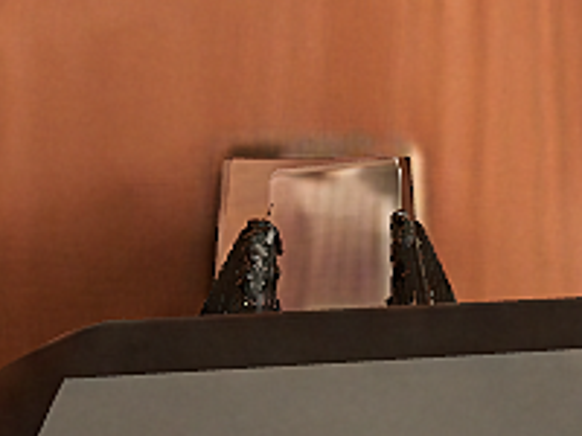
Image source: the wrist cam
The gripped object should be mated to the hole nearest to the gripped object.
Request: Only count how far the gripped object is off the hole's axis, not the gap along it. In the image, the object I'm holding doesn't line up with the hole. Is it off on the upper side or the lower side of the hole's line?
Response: lower

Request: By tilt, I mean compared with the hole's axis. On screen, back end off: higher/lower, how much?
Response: Lower, 10°

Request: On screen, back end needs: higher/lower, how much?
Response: Higher, 10°

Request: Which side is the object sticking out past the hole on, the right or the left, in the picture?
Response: right

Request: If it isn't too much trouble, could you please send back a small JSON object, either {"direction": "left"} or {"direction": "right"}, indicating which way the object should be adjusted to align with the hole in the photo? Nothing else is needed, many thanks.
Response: {"direction": "left"}
